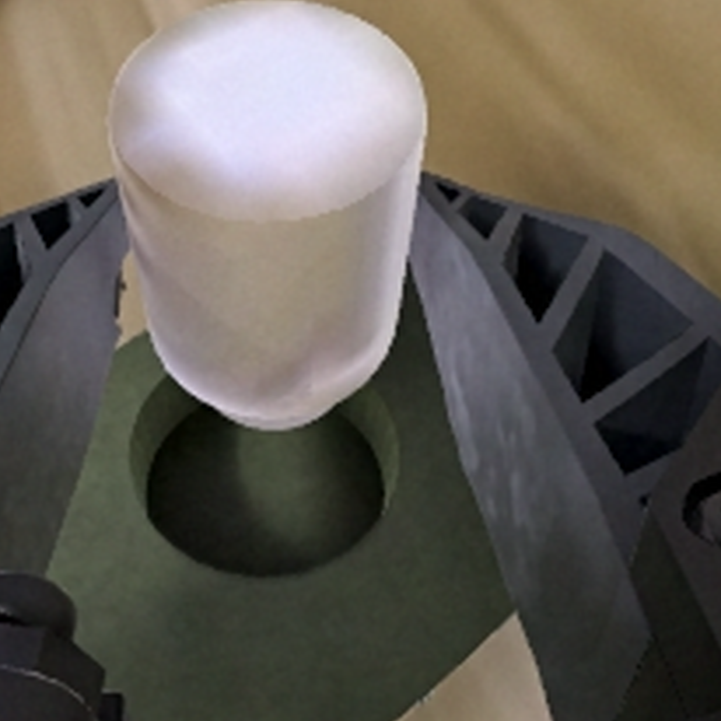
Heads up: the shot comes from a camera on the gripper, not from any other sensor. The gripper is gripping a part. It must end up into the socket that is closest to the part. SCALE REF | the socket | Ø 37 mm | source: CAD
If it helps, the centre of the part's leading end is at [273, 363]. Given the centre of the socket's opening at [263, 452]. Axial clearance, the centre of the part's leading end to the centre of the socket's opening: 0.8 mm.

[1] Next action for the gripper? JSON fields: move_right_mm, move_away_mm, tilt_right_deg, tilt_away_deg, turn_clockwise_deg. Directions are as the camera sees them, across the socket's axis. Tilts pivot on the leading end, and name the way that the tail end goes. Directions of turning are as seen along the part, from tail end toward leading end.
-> {"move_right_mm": -1.6, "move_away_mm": -13.7, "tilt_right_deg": 1, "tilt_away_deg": -4, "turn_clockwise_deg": 0}
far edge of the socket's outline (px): [262, 337]
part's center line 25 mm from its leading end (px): [271, 267]
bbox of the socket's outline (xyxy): [129, 337, 398, 577]
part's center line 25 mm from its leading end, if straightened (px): [273, 278]
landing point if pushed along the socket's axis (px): [273, 366]
